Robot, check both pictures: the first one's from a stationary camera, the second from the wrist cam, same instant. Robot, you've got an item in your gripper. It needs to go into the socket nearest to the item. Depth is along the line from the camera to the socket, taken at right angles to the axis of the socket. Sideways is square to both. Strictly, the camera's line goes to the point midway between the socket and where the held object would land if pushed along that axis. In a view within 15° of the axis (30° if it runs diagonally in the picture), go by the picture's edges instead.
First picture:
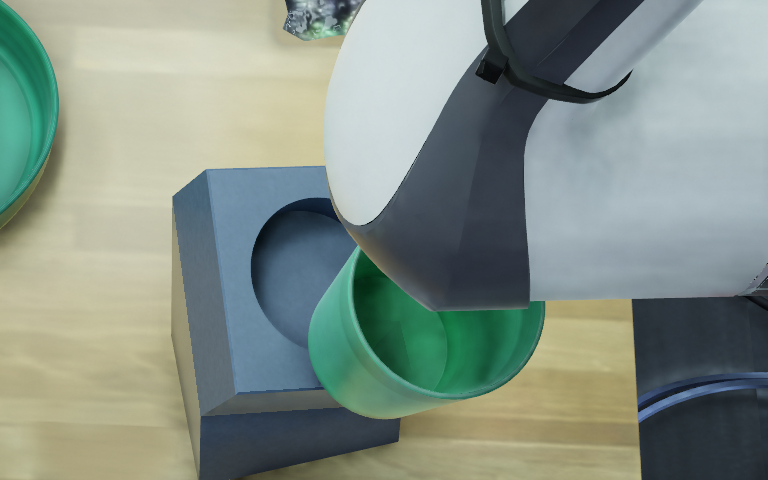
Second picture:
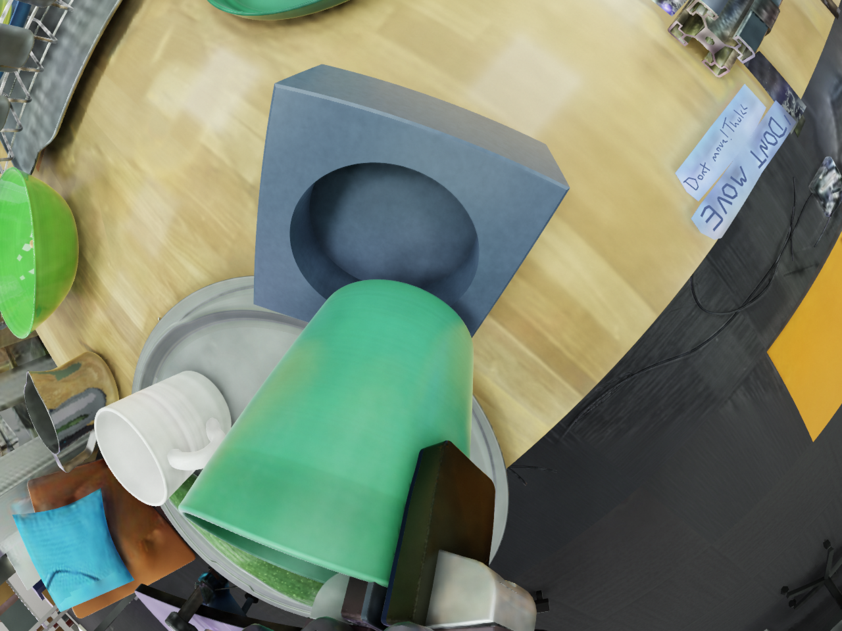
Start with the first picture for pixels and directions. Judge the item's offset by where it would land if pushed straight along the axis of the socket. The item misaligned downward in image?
Yes
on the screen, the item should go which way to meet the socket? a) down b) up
b
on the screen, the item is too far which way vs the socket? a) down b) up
a
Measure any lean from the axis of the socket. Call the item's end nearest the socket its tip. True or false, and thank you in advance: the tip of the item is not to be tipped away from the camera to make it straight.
True
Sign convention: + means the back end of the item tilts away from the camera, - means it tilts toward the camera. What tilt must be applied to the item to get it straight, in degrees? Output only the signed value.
+5.9
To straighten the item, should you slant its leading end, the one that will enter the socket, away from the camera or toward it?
toward
